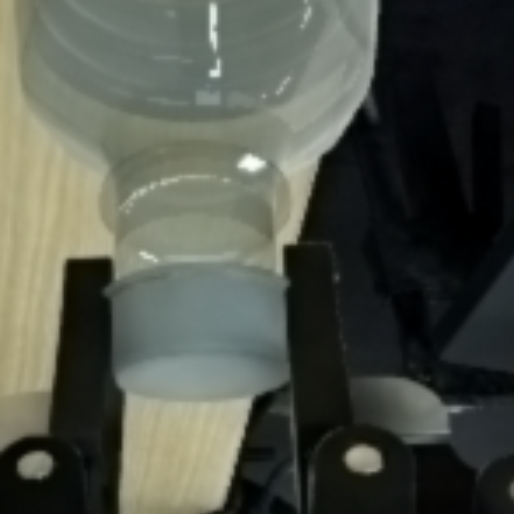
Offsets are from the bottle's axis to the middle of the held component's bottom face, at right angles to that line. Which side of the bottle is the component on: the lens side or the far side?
the lens side

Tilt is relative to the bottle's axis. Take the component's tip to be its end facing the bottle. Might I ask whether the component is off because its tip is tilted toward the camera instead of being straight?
Yes

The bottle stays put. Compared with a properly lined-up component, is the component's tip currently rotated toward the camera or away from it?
The tip is rotated 13.1° toward the camera.

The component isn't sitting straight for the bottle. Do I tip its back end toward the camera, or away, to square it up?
Toward

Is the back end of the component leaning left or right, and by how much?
Right, 2.1°

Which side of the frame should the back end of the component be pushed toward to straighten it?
Left

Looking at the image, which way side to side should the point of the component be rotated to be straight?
Right
